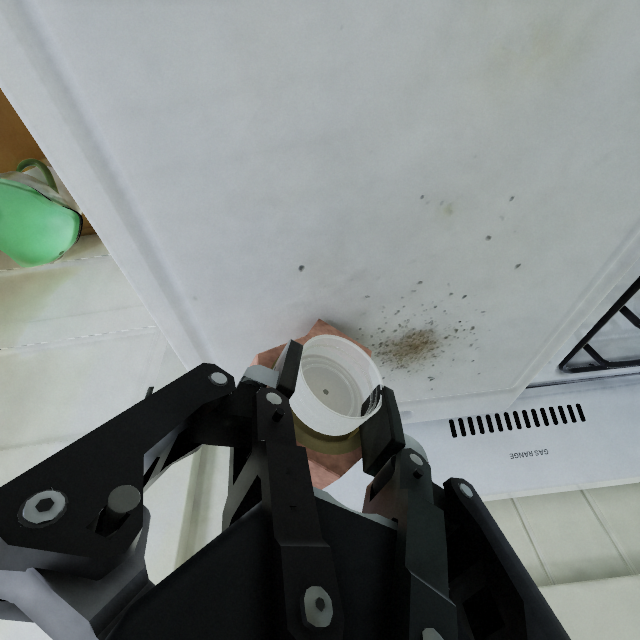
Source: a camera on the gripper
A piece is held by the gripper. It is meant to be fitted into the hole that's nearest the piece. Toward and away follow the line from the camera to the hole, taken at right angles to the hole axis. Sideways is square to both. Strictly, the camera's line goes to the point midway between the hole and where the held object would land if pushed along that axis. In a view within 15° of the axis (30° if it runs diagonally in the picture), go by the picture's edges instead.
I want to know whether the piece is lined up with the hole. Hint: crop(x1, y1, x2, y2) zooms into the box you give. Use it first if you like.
crop(250, 320, 430, 500)
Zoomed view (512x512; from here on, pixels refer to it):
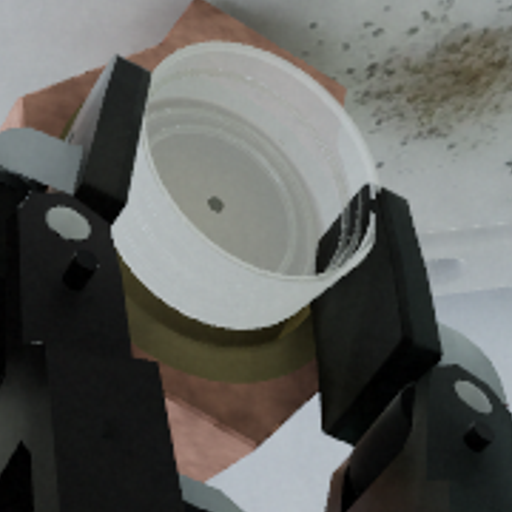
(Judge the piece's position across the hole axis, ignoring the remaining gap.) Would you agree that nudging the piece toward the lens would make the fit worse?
Yes
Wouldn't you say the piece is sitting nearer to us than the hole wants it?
Yes
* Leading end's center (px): (213, 206)
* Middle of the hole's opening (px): (210, 210)
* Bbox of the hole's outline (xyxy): [82, 97, 326, 347]
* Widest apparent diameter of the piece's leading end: 259 px
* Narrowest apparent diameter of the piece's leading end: 194 px
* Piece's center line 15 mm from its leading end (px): (256, 161)
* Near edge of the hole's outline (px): (128, 297)
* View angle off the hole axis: 40.6°
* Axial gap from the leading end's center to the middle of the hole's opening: 4 mm
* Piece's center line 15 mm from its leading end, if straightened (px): (255, 162)
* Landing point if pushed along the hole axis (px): (203, 218)
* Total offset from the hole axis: 2 mm
